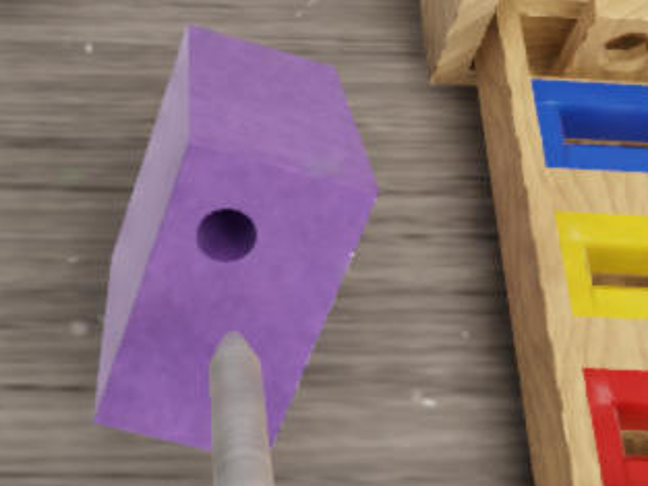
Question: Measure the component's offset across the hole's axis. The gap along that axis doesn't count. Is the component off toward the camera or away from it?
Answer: away
